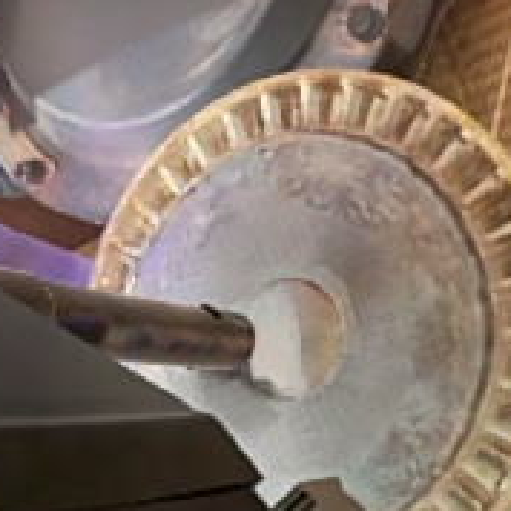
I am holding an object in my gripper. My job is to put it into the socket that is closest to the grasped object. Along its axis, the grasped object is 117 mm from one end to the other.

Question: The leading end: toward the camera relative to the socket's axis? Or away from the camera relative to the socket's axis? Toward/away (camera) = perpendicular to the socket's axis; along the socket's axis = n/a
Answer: Away

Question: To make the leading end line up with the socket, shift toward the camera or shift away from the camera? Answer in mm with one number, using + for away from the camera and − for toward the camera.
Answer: -15

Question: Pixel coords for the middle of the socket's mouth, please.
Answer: (288, 337)

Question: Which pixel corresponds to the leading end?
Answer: (231, 341)

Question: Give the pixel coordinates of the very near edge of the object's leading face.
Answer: (256, 343)

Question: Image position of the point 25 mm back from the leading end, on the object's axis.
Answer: (167, 333)

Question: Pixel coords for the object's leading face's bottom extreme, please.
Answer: (228, 370)

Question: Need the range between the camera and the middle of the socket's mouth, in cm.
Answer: 22.7 cm

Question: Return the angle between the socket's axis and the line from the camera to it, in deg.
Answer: 30°

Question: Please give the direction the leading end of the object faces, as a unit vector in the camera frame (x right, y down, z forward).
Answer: [0.62, 0.30, 0.72]

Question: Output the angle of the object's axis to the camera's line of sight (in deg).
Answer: 34°

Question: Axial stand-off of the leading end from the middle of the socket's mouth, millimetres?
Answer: 0 mm

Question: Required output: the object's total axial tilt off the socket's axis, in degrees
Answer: 1°
